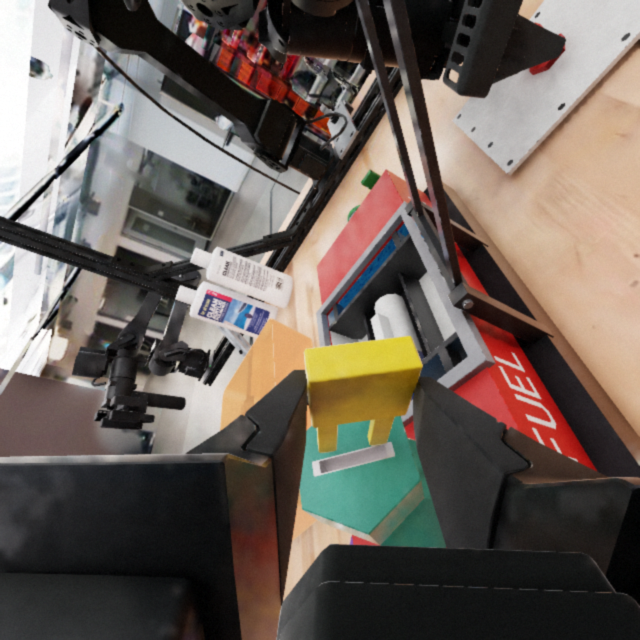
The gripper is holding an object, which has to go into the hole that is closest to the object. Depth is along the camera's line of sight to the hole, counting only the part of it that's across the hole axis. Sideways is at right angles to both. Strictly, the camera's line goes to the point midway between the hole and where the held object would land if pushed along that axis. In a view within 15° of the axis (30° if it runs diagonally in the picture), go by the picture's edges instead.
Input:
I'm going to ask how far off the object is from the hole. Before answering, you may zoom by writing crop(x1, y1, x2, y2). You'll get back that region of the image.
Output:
crop(230, 320, 480, 570)
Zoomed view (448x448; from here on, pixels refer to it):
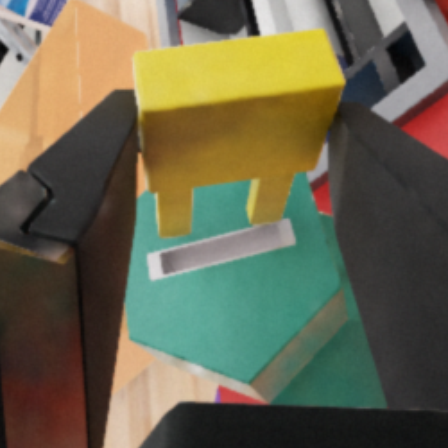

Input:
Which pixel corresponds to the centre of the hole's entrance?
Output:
(219, 249)

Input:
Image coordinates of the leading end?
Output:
(218, 227)

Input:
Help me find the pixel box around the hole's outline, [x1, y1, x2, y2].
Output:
[159, 223, 282, 275]

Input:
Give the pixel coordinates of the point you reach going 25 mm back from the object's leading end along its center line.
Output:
(224, 175)

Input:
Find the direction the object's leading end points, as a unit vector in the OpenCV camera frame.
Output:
[0.02, 0.65, 0.76]

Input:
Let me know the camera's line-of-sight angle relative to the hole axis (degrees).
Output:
19.7°

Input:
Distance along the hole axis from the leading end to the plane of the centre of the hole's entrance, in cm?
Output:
0.4 cm

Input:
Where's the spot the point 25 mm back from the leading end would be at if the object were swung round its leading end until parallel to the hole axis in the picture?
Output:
(192, 183)

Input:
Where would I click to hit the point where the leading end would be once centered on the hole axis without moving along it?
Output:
(216, 243)

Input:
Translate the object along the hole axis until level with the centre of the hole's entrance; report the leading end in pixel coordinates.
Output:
(222, 233)

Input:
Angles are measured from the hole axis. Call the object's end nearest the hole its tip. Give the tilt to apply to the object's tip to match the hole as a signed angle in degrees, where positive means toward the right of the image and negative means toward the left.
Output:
+13.3°

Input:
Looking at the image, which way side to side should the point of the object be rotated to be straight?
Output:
Right

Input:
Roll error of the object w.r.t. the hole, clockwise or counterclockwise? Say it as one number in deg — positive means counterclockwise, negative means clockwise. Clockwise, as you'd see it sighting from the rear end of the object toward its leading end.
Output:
-1.0

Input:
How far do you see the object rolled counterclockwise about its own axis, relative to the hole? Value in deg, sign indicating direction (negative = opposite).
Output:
-1.0

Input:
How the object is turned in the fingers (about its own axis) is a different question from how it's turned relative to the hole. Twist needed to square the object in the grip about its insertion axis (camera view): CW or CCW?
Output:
CW

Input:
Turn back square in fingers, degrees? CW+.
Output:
+9.9°

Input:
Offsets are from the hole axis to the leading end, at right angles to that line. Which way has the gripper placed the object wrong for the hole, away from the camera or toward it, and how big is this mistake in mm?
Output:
Away from the camera, 3 mm.

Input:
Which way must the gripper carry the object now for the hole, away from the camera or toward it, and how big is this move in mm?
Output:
Toward the camera, 3 mm.

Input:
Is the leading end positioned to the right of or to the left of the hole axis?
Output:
right
